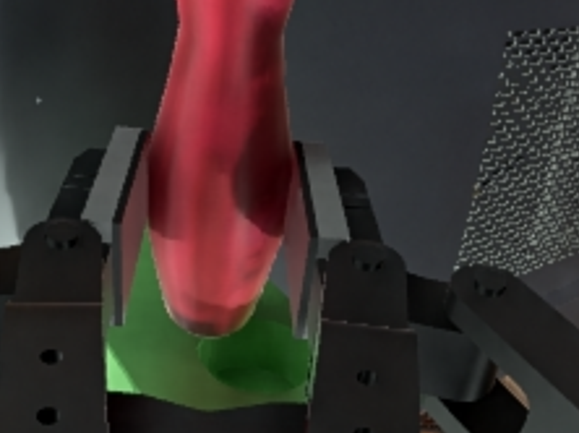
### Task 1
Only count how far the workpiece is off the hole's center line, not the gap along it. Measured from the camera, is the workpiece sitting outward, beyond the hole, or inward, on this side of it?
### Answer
Outward
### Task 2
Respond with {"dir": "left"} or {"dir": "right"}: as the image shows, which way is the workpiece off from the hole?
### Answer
{"dir": "left"}
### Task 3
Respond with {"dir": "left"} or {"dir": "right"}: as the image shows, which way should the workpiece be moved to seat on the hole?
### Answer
{"dir": "right"}
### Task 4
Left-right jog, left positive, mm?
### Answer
-12.8 mm
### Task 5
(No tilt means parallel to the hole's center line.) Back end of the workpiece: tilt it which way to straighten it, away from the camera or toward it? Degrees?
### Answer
Away from the camera, 13.8°
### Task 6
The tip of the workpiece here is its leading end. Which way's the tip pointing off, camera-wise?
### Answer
Away from the camera.
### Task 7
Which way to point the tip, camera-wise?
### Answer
Toward the camera.
